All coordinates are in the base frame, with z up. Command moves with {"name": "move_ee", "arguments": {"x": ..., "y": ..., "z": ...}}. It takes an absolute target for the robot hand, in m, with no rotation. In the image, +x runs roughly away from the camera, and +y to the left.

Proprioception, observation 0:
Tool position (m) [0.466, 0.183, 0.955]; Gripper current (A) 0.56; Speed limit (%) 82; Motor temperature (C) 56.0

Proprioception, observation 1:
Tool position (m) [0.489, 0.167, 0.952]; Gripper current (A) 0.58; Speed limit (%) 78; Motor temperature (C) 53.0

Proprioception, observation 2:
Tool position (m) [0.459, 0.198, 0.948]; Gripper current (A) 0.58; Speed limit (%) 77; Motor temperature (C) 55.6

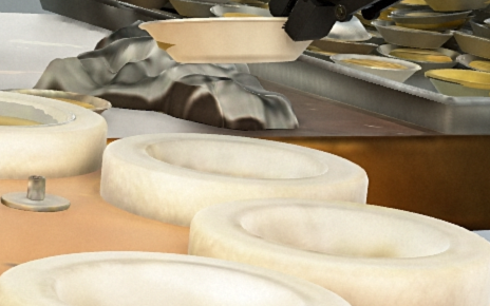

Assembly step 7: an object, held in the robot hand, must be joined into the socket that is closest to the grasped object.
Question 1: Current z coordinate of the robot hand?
0.948
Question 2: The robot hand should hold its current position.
{"name": "move_ee", "arguments": {"x": 0.459, "y": 0.198, "z": 0.948}}
